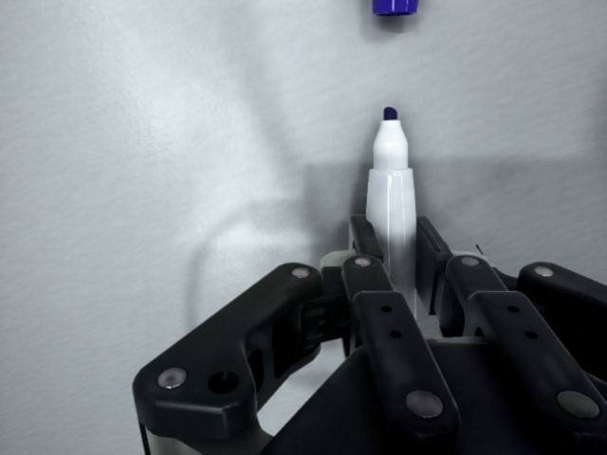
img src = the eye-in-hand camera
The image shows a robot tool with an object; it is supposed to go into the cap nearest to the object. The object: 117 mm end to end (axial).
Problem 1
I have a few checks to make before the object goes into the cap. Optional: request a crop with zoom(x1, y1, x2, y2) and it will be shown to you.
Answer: zoom(250, 0, 520, 270)
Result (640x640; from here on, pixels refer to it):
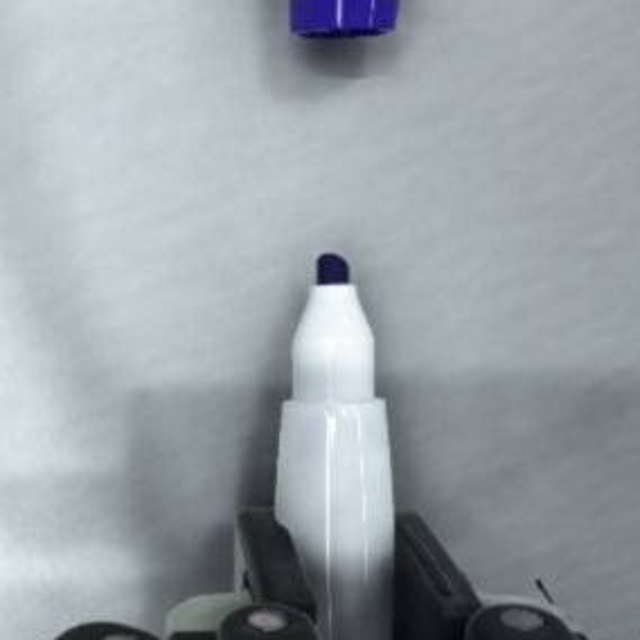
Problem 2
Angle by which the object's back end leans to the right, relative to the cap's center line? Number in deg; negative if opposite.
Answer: 3
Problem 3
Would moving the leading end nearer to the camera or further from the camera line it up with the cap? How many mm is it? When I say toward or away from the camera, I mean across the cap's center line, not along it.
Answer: Can't tell exactly from this view: probably between 8.0 mm nearer and 6.0 mm further. I'd look again from closer, or from another side.
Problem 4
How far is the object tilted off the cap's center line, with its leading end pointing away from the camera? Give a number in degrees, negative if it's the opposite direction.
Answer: 10
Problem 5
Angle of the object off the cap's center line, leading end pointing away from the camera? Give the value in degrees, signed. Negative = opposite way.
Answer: 10
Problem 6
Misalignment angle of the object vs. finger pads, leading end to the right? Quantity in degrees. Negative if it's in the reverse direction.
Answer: -2
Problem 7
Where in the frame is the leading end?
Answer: (329, 253)
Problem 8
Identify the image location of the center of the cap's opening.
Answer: (341, 34)
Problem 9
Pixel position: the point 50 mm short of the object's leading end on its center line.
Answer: (331, 583)
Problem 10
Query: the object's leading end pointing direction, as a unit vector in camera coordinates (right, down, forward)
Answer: [-0.04, -0.98, -0.17]
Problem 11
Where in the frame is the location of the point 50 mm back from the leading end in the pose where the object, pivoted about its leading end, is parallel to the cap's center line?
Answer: (313, 566)
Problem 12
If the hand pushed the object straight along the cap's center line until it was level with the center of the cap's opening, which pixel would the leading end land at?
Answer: (341, 32)
